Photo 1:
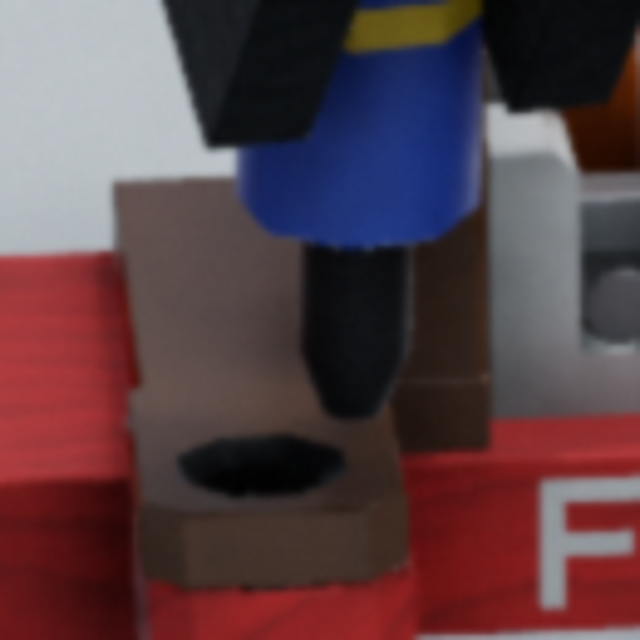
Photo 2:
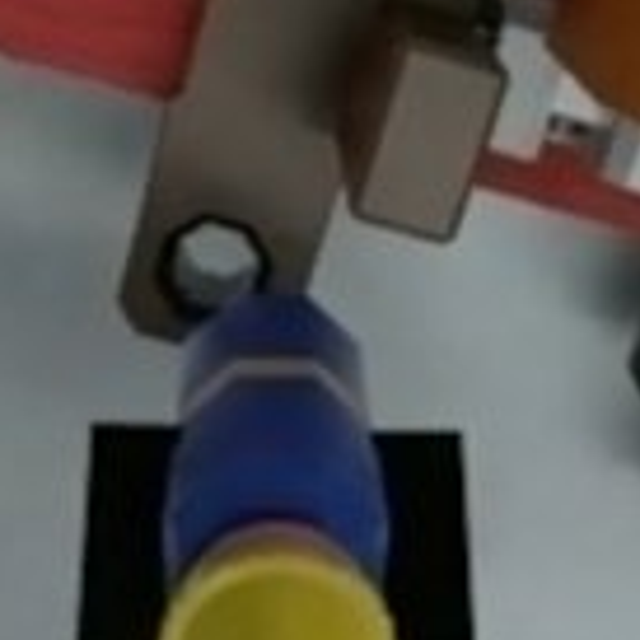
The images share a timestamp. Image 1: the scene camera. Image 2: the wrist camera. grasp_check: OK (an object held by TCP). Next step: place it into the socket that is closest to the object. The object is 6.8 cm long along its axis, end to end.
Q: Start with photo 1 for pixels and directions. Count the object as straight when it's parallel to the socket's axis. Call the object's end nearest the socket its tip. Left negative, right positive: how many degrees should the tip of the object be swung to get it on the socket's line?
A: 2°
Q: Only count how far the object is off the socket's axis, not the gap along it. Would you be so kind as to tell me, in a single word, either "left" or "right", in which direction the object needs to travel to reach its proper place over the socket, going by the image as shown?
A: left
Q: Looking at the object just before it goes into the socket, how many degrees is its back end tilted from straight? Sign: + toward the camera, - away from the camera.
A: +3°
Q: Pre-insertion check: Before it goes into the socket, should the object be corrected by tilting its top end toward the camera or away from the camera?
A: Its top end should be tilted 3° away from the camera.
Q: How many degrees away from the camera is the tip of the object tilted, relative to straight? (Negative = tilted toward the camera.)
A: 3°
